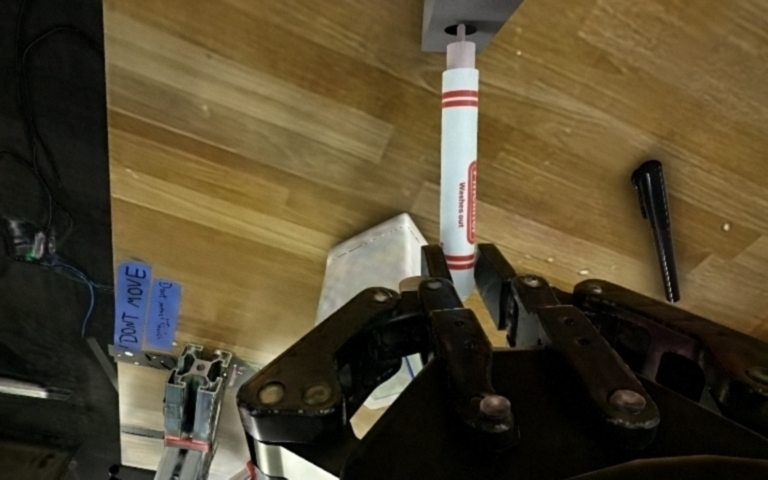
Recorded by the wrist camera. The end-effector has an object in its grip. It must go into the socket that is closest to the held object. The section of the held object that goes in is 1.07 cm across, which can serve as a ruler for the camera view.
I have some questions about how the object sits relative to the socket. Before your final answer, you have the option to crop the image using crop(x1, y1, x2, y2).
crop(390, 0, 550, 160)
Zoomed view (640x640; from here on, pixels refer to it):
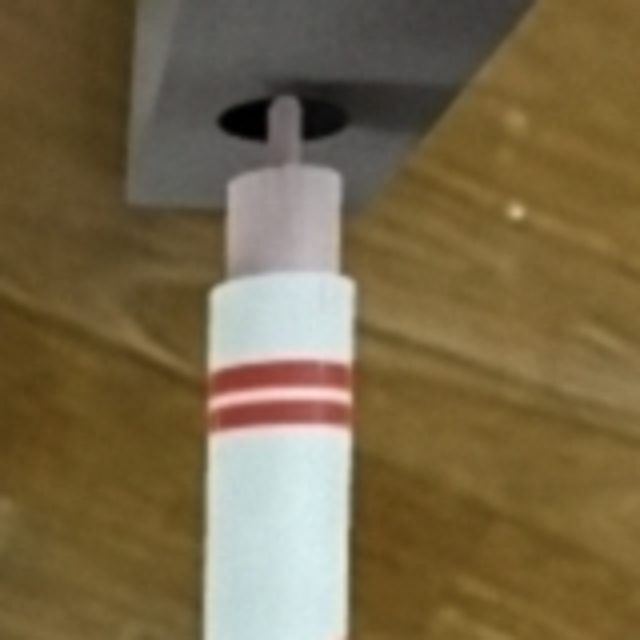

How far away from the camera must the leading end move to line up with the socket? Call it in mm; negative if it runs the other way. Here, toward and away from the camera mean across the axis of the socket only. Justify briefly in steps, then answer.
Leading end at (285, 95), socket at (283, 121)
Gap along the axis ≈ 0.0 mm
Pushed straight in, it lands at (285, 95)
Its miss has a component of 25.7 px towards the camera
Scale that way ≈ 3.53 px/mm
Offset = 25.7 / 3.53 = 7.3 mm
Final answer: +7.3

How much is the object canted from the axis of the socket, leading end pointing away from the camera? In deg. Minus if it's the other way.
-1
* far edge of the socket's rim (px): (281, 142)
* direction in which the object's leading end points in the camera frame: [-0.02, -0.98, -0.20]
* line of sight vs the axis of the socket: 73°
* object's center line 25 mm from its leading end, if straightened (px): (264, 368)
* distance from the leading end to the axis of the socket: 7.3 mm
